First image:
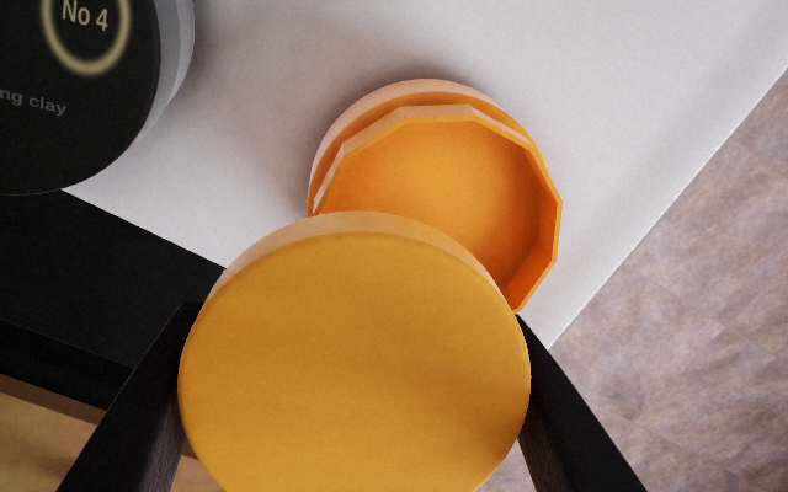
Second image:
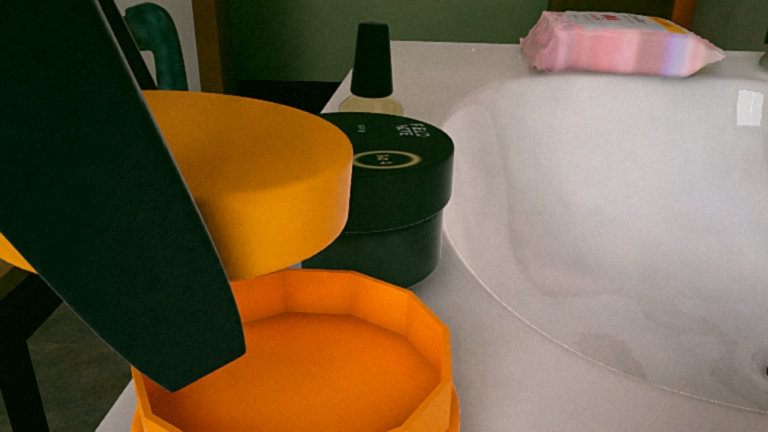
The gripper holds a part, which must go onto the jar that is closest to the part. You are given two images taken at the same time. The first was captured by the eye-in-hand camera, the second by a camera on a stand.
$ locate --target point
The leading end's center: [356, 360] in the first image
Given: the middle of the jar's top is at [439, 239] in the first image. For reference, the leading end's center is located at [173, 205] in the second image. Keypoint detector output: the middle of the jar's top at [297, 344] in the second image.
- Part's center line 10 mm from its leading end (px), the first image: [357, 384]
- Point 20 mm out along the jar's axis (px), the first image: [451, 274]
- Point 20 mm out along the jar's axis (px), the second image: [292, 261]
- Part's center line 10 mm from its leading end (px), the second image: [172, 160]
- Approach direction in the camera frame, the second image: [-0.01, 0.91, 0.42]
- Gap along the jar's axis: 26.3 mm
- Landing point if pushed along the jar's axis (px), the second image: [187, 310]
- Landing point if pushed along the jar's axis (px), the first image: [354, 302]

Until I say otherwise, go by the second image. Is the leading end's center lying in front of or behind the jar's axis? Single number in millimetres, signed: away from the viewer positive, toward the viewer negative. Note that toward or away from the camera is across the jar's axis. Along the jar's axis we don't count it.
18.5

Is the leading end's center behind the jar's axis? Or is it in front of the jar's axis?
Behind

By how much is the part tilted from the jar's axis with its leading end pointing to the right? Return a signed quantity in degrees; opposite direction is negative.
-5

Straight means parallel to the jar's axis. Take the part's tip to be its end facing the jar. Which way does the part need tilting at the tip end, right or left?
Right

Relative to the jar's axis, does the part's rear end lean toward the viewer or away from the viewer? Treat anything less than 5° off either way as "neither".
neither

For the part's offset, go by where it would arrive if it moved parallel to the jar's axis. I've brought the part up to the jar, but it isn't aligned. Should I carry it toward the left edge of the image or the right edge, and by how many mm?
The right edge, 22.7 mm
